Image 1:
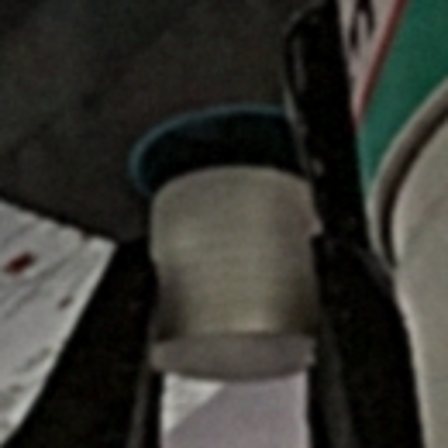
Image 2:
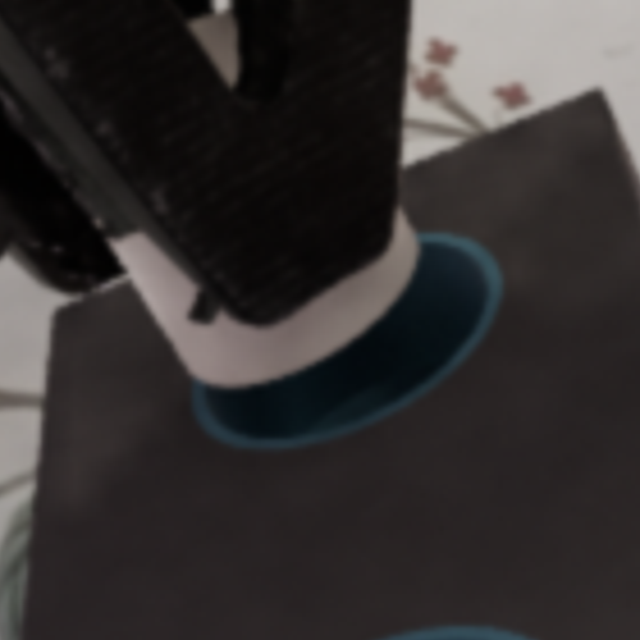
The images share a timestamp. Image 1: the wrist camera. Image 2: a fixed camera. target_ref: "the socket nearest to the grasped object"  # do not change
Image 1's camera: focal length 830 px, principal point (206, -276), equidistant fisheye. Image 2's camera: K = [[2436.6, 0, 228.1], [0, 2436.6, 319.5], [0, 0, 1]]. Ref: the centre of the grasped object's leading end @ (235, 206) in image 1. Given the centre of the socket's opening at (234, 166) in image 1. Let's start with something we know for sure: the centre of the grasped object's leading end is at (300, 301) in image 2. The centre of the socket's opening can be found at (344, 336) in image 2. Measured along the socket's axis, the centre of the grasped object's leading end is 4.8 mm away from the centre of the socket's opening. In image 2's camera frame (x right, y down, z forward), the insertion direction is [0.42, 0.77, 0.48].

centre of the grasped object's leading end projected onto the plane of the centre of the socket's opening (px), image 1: (232, 174)
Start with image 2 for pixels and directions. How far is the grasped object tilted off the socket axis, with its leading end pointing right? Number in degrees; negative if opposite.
3
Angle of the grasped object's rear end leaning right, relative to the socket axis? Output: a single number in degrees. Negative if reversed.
-3
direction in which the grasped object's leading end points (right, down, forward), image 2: [0.47, 0.77, 0.44]
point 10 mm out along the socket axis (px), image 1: (241, 235)
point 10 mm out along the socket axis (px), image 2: (290, 233)
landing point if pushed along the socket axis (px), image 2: (326, 350)
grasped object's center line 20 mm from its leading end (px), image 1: (238, 357)
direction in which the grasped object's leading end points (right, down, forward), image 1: [0.01, -0.47, 0.88]
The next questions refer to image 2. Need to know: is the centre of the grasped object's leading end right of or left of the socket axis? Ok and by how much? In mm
left, 1.7 mm
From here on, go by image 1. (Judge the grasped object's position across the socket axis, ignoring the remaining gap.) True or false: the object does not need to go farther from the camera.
True
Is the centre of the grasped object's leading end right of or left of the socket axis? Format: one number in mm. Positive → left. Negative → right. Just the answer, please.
0.3
